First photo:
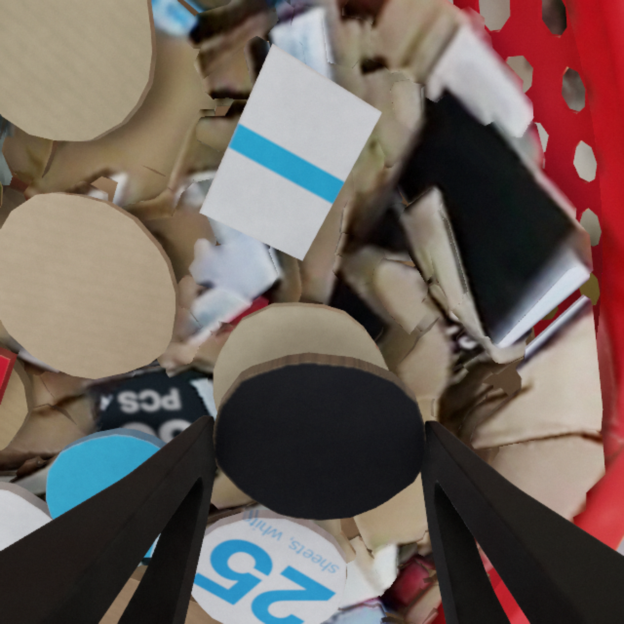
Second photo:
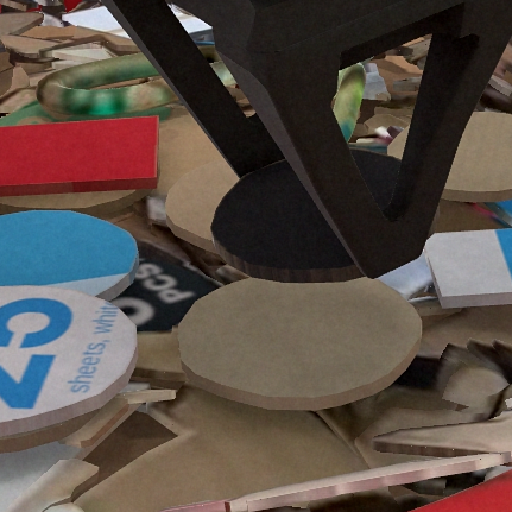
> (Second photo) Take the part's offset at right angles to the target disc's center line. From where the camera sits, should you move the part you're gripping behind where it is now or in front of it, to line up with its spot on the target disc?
Behind

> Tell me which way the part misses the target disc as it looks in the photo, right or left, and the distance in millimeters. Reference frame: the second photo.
Right, 7.6 millimeters

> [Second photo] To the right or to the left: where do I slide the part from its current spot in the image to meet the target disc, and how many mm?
To the left, 7.6 mm

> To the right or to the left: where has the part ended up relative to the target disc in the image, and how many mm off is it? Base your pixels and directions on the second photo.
To the right, 7.6 mm

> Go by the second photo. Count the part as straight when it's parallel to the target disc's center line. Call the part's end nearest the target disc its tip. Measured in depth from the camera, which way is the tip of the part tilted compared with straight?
Away from the camera

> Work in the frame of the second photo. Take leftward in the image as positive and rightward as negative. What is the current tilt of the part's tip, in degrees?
-6°

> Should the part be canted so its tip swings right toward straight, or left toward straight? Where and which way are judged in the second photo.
Left
